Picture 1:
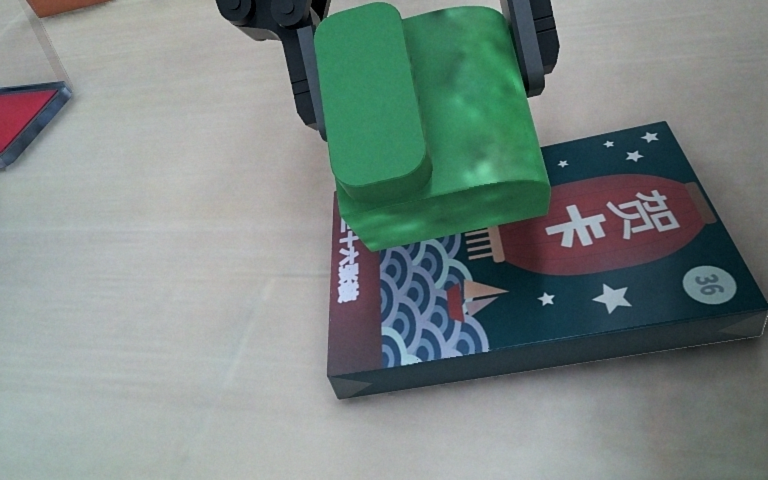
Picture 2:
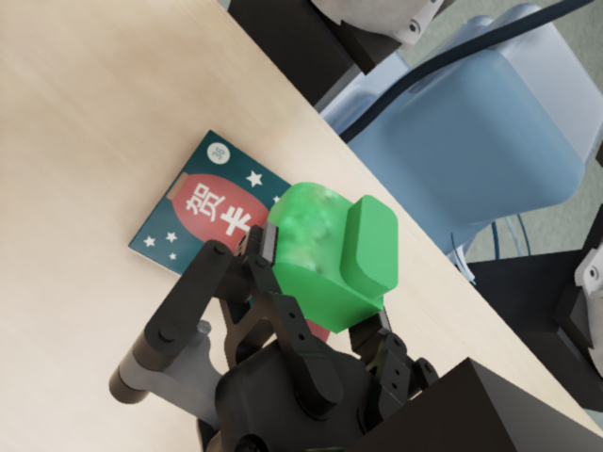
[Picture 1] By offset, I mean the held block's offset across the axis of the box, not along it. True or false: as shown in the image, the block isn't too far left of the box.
False
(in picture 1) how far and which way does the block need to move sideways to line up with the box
18.9 mm right
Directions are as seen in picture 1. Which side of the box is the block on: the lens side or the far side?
the far side
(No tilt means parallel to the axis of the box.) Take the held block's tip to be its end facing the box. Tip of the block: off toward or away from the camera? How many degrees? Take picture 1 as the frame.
Away, 24°
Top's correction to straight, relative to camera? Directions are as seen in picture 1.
24° away from the camera.
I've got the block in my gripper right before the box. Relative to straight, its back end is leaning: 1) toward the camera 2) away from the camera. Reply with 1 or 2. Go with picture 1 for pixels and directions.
1
